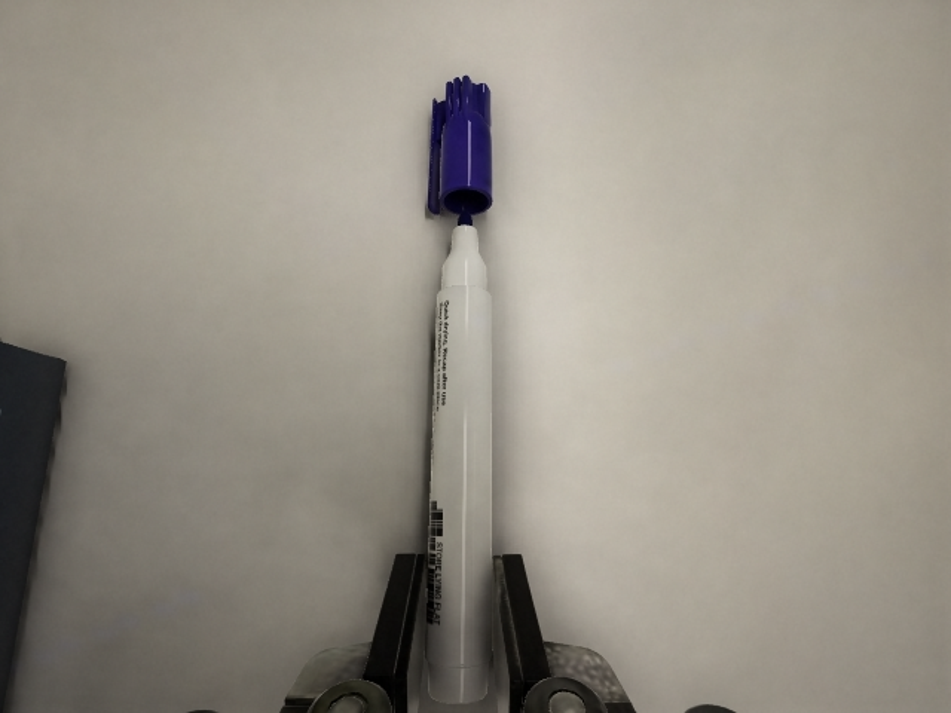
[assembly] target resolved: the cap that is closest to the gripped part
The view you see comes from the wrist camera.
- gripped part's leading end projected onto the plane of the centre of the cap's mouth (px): (465, 206)
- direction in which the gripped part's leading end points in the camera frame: [0.01, -0.95, 0.32]
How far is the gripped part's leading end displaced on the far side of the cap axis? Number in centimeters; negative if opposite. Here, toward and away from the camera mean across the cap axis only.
+0.20
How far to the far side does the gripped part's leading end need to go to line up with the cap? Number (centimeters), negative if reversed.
-0.20
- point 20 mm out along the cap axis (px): (465, 265)
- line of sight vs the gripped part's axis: 53.8°
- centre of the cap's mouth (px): (466, 202)
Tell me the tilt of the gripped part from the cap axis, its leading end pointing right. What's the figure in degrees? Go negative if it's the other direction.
+0.3
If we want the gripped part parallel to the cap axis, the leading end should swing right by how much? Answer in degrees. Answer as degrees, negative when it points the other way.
-0.3
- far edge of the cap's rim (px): (466, 214)
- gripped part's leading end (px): (465, 210)
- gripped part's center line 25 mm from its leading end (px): (464, 286)
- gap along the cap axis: 0.15 cm
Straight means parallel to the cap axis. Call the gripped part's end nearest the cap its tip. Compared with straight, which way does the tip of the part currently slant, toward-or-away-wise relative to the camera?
Away from the camera
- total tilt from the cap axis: 5.1°
